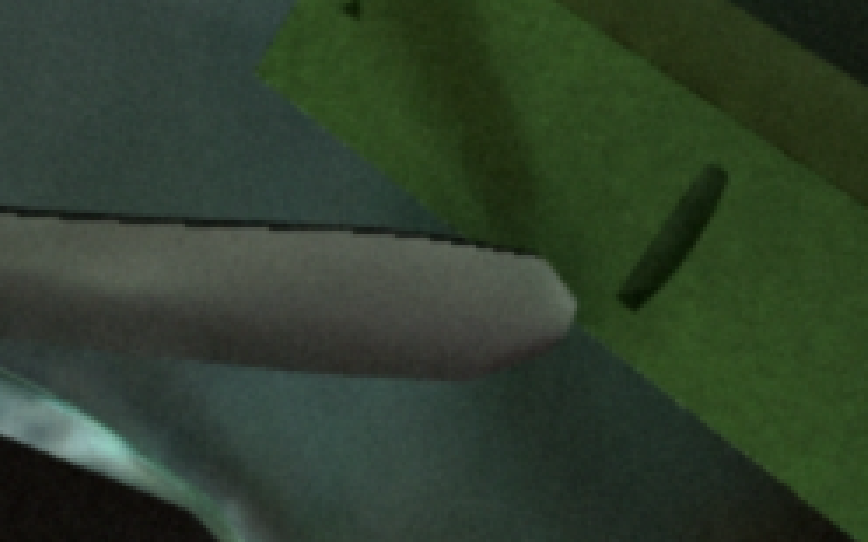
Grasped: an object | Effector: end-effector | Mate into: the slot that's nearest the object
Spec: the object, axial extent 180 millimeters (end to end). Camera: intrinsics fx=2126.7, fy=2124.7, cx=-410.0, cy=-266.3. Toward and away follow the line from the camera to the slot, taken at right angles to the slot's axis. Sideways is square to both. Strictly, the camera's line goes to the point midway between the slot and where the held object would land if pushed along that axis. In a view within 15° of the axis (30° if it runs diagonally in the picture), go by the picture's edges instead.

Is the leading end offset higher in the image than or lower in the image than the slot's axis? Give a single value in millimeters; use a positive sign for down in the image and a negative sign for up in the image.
+5.7
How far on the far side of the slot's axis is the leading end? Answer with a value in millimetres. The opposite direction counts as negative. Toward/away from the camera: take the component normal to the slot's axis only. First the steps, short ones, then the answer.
Leading end at x=560, y=327, slot at x=675, y=240
Gap along the axis ≈ 3.3 mm
Pushed straight in, it lands at x=574, y=324
Its miss has a component of 122.5 px away from the camera
Scale that way ≈ 10.71 px/mm
Offset = 122.5 / 10.71 = 11.4 mm
So: +11.4
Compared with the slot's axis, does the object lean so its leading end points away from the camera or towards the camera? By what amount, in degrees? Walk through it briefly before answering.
If it were straight, the object would be seen about 24° from end-on
It's seen about 33° from end-on
Its tail end leans 33 - 24 = 9° away from the camera, so its leading end points towards the camera
So: towards, 9 degrees
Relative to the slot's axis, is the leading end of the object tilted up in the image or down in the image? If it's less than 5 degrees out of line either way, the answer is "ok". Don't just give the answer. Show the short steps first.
Leading end at x=560, y=327
50 mm back along its center line: x=193, y=278
If it were straight, that would be at x=288, y=383
The difference has a component of 120.4 px up in the image
At about 13.23 px/mm, that's 120.4 / 13.23 = 9.1 mm
Its tail end leans asin(9.1 / 50) = 10° that way, so its leading end points down in the image
So: down
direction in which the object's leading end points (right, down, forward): [0.83, 0.22, 0.51]
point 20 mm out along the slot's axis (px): x=585, y=254
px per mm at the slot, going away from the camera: 11.1
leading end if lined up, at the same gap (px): x=661, y=242
